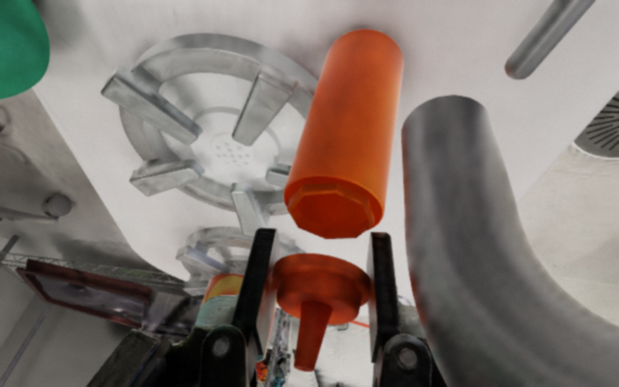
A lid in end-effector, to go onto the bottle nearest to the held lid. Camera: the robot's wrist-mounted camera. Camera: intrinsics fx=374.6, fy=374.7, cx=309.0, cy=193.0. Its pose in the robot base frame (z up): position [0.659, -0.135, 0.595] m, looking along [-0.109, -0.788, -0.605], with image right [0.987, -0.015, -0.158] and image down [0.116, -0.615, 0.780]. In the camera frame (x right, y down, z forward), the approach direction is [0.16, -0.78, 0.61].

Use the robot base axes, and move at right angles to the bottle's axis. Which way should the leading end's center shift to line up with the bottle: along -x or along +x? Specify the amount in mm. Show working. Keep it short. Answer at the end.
Move right ≈ -0.3 mm, along [1.00, -0.06, 0.00]
Move farther from the camera ≈ -18.2 mm, along [-0.06, -1.00, 0.00]
x: -0.3 × 1.0 + -18.2 × -0.06 = 0.8 mm
Answer: +x, 0.8 mm
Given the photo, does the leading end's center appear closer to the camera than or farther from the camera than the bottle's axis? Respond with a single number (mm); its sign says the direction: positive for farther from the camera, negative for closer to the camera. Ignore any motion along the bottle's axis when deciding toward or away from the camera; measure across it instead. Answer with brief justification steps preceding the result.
Leading end at (321, 276), bottle at (329, 217)
Gap along the axis ≈ 13.4 mm
Pushed straight on, it lands at (326, 244)
Its miss has a component of 27.3 px farther from the camera
Scale that way ≈ 1.5 px/mm
Offset = 27.3 / 1.5 = 18.2 mm
Answer: 18.2
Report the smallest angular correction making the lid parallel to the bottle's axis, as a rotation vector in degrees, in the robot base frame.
[1, -1, 0]
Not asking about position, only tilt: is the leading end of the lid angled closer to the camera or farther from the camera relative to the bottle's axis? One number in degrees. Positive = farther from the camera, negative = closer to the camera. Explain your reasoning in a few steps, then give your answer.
Leading end at (321, 276)
30 mm back along its center line: (309, 366)
If it were straight, that would be at (308, 367)
The difference has a component of 0.5 px closer to the camera
At about 0.8 px/mm, that's 0.5 / 0.8 = 0.6 mm
Its back end leans asin(0.6 / 30) = 1° that way, so its leading end points farther from the camera
Answer: 1
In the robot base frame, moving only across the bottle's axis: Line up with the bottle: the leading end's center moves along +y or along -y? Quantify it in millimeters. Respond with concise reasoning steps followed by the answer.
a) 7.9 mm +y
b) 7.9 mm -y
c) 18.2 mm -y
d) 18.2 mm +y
Move right ≈ -0.3 mm, along [1.00, -0.06, 0.00]
Move farther from the camera ≈ -18.2 mm, along [-0.06, -1.00, 0.00]
y: -0.3 × -0.06 + -18.2 × -1.0 = 18.2 mm
Answer: d
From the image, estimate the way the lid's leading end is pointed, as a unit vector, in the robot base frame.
[-0.01, -0.02, -1.00]
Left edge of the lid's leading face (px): (273, 269)
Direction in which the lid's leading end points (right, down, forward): [0.15, -0.77, 0.62]
